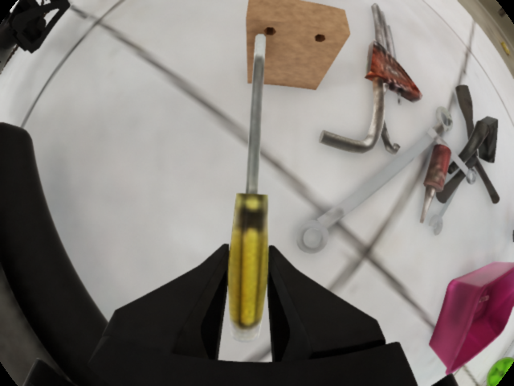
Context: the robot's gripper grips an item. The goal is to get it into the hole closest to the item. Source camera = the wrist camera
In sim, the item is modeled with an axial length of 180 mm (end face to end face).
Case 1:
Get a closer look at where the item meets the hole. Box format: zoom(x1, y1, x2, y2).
zoom(220, 0, 320, 100)
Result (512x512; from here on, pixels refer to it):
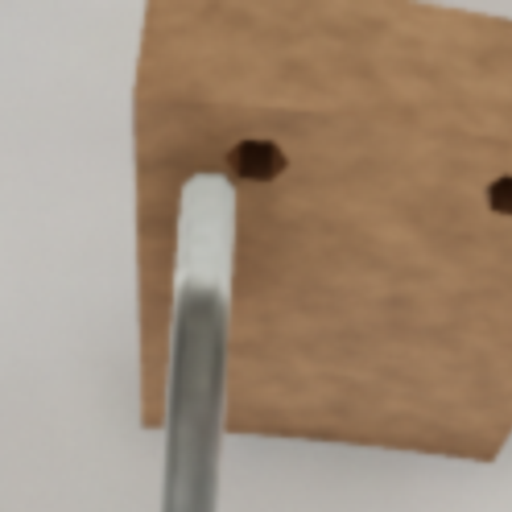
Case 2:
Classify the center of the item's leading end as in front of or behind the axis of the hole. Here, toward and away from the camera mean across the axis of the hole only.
Behind
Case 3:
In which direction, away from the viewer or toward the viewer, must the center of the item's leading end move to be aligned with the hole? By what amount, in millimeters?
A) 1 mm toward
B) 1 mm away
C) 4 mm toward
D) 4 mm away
C
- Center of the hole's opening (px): [256, 160]
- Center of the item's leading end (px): [209, 188]
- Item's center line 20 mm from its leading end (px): [200, 307]
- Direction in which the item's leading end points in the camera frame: [0.06, -1.00, 0.03]
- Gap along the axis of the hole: 2 mm
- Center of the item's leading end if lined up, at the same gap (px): [256, 171]
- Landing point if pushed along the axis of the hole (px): [209, 177]
